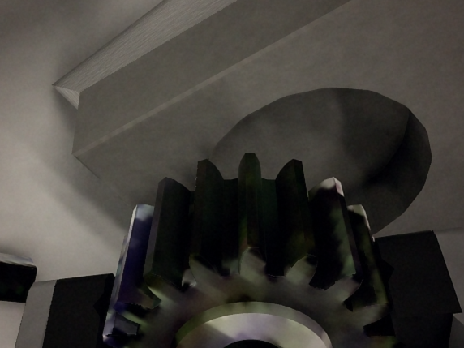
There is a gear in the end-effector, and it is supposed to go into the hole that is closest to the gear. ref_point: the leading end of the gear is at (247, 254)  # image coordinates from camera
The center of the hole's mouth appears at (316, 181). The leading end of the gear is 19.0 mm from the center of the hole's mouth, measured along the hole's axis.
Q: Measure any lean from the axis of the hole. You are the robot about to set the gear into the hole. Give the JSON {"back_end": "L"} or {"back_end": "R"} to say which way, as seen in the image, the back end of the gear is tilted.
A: {"back_end": "L"}
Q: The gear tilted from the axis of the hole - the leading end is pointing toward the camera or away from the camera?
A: Away
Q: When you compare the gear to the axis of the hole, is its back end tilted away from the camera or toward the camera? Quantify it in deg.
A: 9 degrees toward
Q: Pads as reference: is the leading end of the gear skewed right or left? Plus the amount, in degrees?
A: 0 degrees
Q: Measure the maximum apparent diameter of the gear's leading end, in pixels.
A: 248
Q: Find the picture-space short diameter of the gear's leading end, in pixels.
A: 183
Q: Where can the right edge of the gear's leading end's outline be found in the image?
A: (373, 234)
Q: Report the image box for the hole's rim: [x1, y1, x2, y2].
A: [202, 87, 430, 254]
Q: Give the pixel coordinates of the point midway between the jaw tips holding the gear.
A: (244, 267)
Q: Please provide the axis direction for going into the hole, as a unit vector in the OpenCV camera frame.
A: [-0.09, -0.67, 0.74]
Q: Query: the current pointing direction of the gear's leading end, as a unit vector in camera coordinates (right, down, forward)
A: [0.02, -0.56, 0.83]
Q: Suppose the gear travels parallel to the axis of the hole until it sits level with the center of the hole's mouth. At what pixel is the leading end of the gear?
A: (237, 188)
